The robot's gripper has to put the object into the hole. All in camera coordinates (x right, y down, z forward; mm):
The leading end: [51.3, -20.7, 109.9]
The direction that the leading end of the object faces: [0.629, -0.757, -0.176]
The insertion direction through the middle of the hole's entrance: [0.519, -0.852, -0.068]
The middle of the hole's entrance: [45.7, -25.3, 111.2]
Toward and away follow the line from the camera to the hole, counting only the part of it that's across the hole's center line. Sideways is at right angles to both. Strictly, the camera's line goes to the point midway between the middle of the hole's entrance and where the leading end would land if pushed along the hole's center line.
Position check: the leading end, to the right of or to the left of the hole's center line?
right
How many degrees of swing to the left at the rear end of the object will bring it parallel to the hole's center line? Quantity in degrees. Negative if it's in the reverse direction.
-9.6
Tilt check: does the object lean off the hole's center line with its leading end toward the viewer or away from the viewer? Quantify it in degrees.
4.0° toward
